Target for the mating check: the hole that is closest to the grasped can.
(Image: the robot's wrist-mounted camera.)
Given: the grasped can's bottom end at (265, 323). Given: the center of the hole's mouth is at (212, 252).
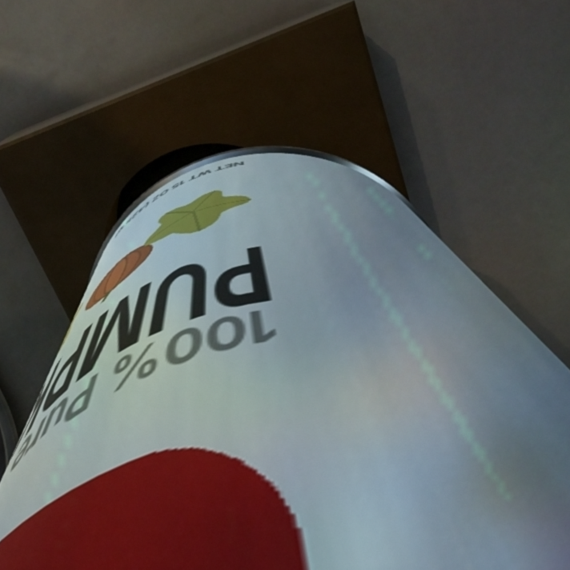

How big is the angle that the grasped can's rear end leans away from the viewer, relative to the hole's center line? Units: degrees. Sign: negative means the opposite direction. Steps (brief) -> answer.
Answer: If it were straight, the grasped can would be seen about 28° from end-on
It's seen about 28° from end-on
Its rear end leans 28 - 28 = 0°
Answer: 0
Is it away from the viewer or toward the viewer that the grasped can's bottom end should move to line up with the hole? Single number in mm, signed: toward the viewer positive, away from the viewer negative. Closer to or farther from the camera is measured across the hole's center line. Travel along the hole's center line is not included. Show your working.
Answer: Leading end at (265, 323), hole at (212, 252)
Gap along the axis ≈ 86.8 mm
Pushed straight in, it lands at (241, 206)
Its miss has a component of 41.7 px toward the viewer
Scale that way ≈ 2.73 px/mm
Offset = 41.7 / 2.73 = 15.3 mm
Answer: -15.3
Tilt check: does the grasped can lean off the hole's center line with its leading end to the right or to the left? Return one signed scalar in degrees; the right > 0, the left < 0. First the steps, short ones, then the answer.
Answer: Leading end at (265, 323)
50 mm back along its center line: (294, 497)
If it were straight, that would be at (300, 493)
The difference has a component of 5.4 px to the left
At about 7.41 px/mm, that's 5.4 / 7.41 = 0.7 mm
Its rear end leans asin(0.7 / 50) = 1° that way, so its leading end points to the right
Answer: 1
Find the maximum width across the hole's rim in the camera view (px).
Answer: 218 px
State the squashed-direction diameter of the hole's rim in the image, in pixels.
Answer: 203 px
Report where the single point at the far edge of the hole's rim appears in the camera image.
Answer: (224, 347)
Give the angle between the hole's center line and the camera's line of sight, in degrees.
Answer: 21 deg
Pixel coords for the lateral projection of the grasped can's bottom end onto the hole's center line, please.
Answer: (218, 390)
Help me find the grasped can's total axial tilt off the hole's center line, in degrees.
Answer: 1 deg
